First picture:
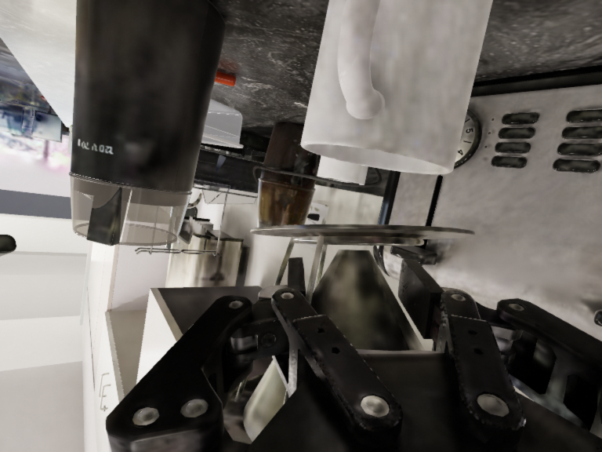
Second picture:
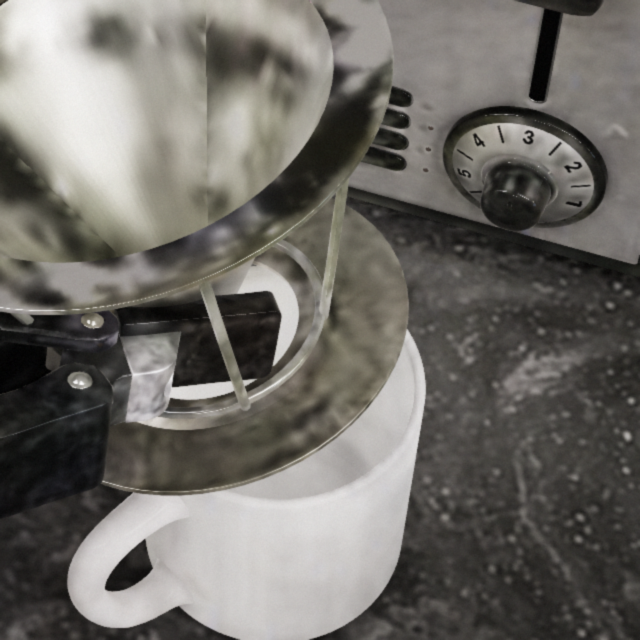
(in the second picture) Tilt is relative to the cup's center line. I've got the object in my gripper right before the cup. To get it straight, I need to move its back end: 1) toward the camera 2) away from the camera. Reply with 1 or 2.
1

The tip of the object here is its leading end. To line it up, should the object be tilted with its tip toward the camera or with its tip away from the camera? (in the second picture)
Tilt it 6° with its tip away from the camera.

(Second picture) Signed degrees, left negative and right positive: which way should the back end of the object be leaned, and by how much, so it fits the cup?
+13°

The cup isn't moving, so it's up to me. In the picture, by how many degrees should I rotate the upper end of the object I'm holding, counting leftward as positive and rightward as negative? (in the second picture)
-13°

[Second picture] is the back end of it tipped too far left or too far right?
left

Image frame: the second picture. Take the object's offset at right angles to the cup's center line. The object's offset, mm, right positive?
-18.0 mm

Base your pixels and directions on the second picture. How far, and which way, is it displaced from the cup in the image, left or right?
18.0 mm left

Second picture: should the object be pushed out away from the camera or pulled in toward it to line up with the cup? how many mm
pushed out away from the camera, 10.6 mm

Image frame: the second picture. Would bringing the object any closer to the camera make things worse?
Yes
